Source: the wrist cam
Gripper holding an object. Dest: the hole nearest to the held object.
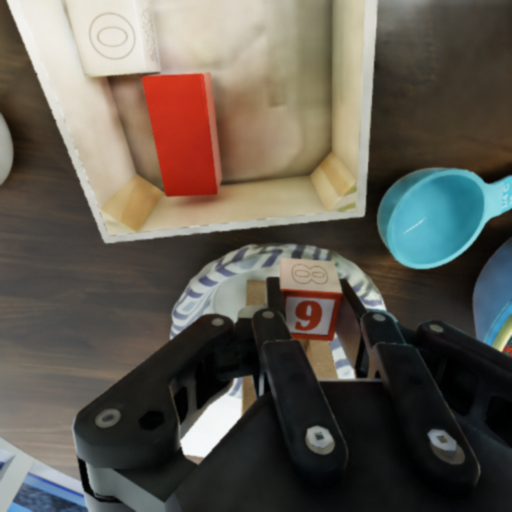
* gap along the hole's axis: 27.9 mm
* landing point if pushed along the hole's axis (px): (296, 356)
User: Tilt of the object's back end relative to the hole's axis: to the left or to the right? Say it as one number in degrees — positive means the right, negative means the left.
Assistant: -0.8
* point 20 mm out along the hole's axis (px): (290, 331)
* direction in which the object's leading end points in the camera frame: [-0.04, 0.86, 0.51]
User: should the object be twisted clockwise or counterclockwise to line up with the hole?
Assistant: counterclockwise
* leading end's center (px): (302, 319)
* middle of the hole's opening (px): (286, 357)
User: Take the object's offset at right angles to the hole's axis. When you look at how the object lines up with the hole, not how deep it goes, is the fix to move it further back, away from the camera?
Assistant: No
